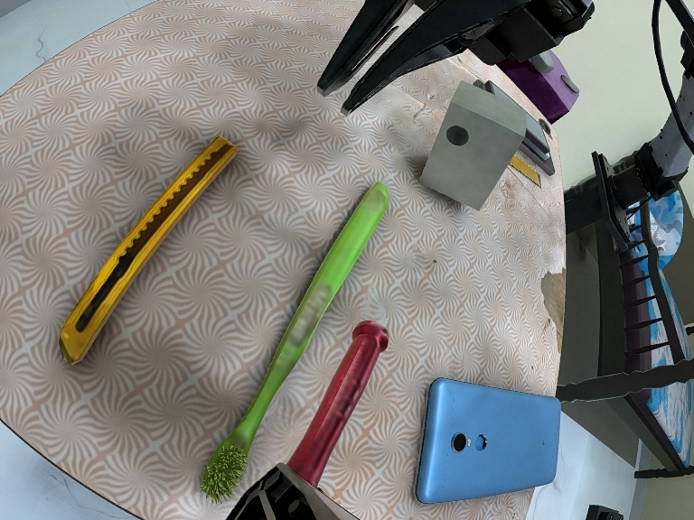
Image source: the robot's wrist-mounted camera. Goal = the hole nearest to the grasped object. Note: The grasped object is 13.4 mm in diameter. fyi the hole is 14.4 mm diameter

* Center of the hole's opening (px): [457, 135]
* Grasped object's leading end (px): [372, 334]
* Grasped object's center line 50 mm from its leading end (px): [318, 443]
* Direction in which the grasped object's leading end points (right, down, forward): [0.34, -0.42, 0.84]
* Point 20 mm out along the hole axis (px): [451, 151]
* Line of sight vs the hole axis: 31 deg
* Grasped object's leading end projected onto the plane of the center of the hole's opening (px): [456, 139]

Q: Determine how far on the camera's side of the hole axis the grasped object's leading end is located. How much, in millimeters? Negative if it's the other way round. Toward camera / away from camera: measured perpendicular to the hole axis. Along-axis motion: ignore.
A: -2.8

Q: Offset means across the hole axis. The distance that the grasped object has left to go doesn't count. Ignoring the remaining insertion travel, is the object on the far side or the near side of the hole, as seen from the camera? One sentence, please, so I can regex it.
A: It is on the far side.

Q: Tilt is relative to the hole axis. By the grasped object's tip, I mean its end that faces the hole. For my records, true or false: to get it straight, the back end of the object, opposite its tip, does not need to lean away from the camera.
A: False

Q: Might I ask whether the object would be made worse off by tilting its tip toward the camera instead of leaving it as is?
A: No
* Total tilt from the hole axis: 26 deg
